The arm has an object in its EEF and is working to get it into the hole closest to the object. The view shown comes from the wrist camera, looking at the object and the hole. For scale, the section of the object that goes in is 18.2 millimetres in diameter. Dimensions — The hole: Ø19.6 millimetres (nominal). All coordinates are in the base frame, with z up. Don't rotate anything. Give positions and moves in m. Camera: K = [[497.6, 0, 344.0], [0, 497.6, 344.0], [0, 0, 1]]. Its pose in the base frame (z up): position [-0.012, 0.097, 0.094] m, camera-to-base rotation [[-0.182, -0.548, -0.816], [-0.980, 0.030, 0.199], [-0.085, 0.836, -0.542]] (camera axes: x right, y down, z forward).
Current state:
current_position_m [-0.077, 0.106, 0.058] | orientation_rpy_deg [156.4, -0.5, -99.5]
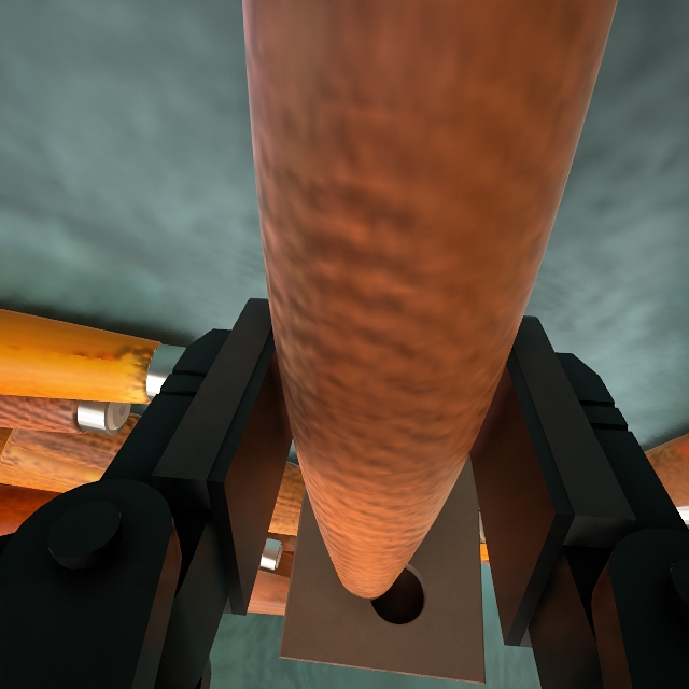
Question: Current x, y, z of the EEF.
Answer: [-0.077, 0.106, 0.058]
